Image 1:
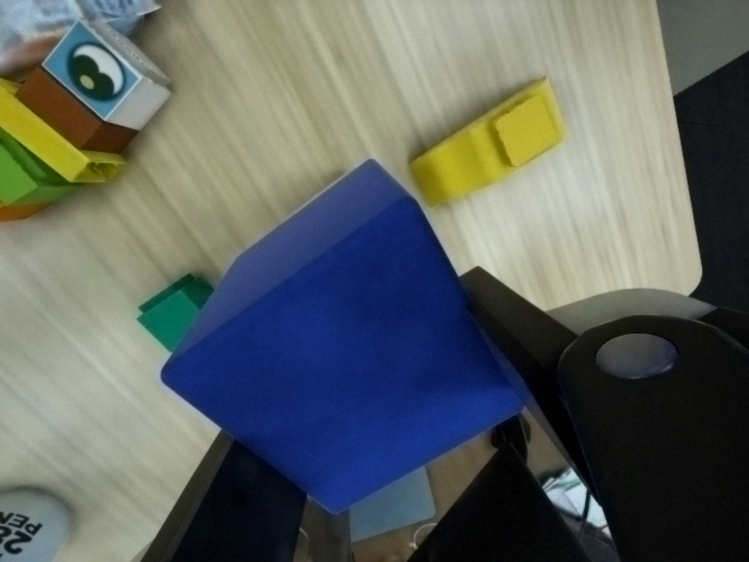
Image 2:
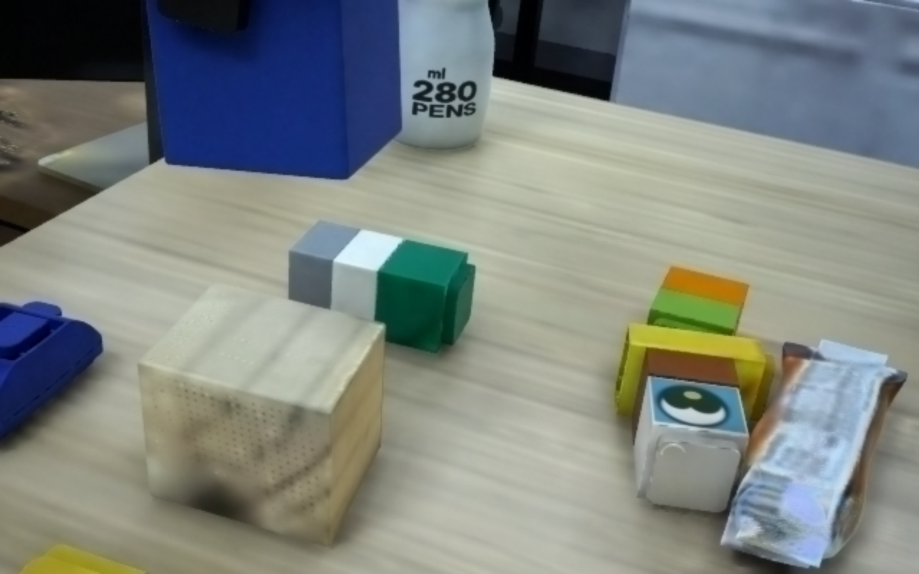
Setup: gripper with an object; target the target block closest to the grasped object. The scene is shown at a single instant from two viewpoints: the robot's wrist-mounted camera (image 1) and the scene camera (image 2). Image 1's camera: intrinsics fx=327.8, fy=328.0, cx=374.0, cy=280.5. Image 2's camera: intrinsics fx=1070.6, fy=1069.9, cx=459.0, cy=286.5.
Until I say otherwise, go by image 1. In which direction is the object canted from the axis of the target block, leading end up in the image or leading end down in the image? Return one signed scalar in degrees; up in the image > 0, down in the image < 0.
8
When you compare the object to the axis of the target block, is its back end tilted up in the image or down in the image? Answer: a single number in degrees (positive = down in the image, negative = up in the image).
8
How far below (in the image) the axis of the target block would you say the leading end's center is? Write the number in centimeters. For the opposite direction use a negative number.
-0.62
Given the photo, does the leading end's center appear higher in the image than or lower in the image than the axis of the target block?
higher
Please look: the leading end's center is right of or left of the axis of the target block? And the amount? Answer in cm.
0.27 cm left
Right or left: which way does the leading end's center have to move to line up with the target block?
right
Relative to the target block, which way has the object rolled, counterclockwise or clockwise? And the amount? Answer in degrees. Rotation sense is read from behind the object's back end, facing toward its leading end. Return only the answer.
0 degrees
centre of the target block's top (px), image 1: (348, 251)
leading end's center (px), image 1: (349, 275)
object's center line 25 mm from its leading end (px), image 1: (355, 316)
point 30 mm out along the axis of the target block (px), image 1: (352, 266)
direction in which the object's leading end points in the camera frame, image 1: [-0.13, -0.43, 0.90]
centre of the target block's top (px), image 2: (267, 340)
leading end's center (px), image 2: (289, 149)
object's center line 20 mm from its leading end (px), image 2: (285, 78)
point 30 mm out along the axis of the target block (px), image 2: (268, 255)
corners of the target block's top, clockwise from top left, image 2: (127, 359), (215, 280), (395, 323), (330, 413)
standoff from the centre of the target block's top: 6.54 cm
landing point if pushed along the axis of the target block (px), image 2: (286, 347)
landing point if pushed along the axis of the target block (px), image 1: (343, 240)
